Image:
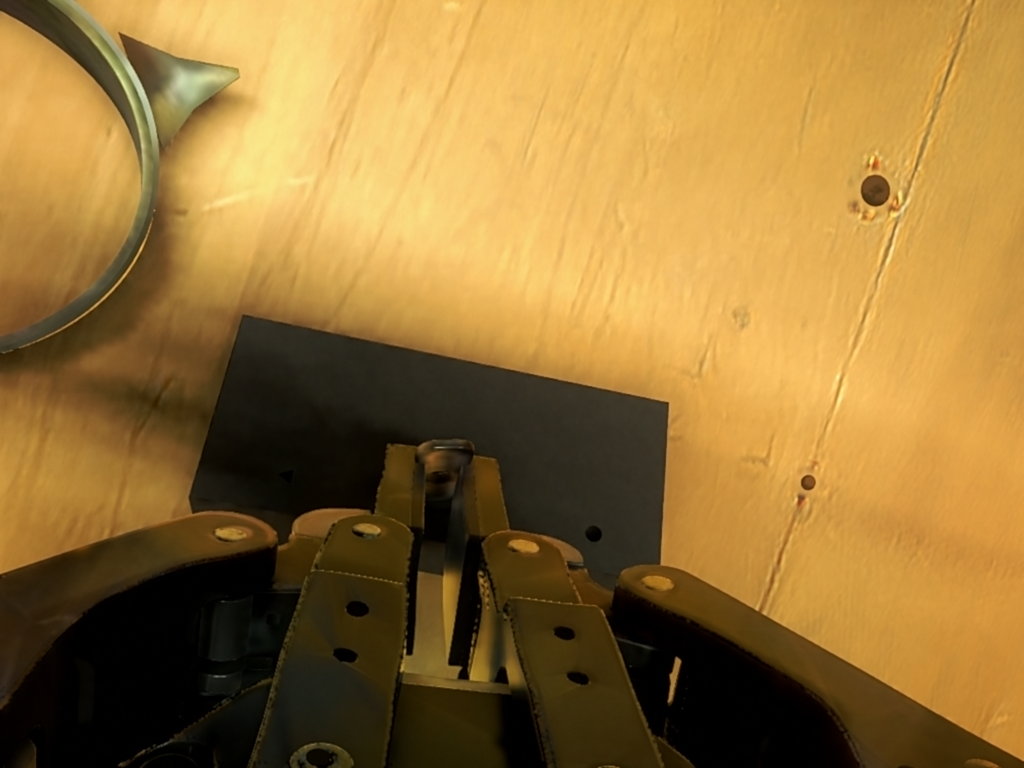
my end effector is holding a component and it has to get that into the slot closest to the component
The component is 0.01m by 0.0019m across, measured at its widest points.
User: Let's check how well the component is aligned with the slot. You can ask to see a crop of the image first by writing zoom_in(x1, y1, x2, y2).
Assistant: zoom_in(350, 400, 510, 560)
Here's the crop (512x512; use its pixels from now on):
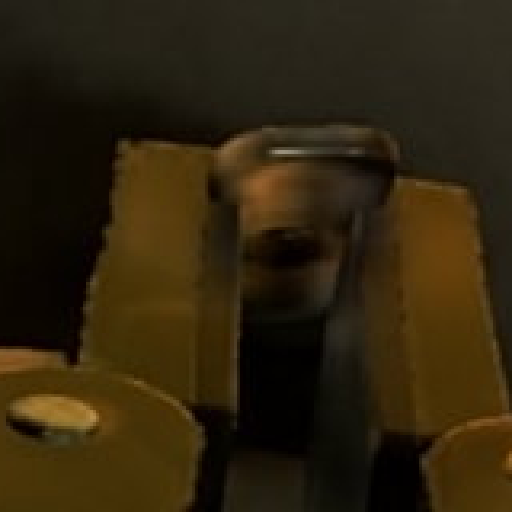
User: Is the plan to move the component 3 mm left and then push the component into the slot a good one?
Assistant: No. That move goes the wrong way. Turn the component 13.5° clockwise, as seen from its back end. Shift the component 3 mm right. Then slide it straight in.
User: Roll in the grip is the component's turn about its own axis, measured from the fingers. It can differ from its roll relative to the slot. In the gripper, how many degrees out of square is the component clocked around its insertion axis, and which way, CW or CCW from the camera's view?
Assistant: 10.3° CCW
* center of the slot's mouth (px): [298, 336]
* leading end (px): [259, 311]
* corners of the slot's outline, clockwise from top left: [208, 292], [396, 328], [388, 381], [199, 345]
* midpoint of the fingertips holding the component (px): [261, 338]
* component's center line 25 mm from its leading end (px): [314, 145]
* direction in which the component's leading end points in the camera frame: [-0.19, 0.45, 0.87]
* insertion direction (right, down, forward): [-0.20, 0.45, 0.87]
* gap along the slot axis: 2 mm
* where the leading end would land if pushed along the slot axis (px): [255, 323]
